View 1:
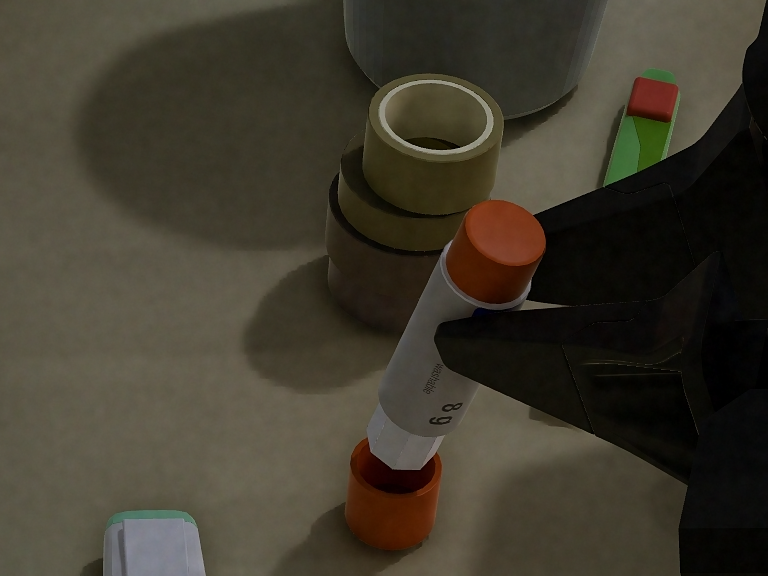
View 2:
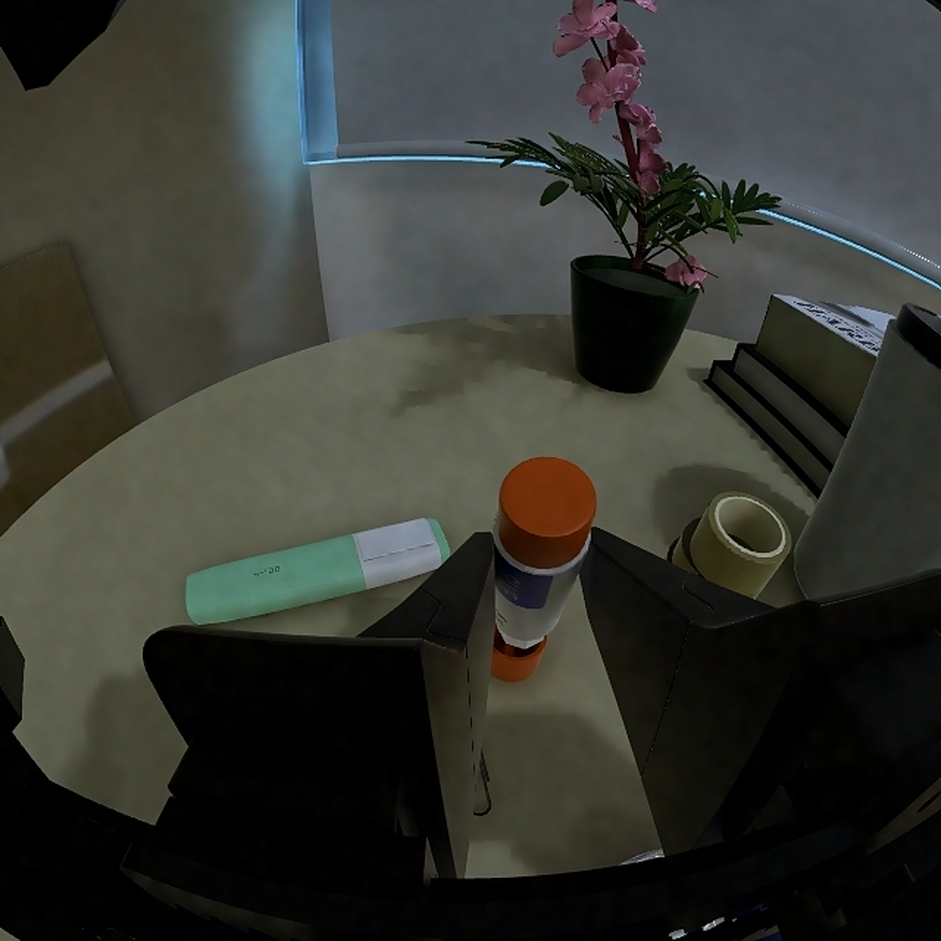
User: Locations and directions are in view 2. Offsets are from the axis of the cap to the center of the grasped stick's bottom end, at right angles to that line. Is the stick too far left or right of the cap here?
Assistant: right
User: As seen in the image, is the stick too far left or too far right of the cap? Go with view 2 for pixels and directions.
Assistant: Too far right
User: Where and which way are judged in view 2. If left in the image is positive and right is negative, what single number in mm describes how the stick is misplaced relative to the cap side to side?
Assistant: -1.5 mm
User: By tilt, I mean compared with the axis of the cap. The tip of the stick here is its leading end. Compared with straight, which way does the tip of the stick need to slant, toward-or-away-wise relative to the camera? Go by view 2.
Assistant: Toward the camera
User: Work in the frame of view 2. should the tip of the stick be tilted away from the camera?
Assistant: no
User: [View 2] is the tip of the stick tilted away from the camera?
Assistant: yes
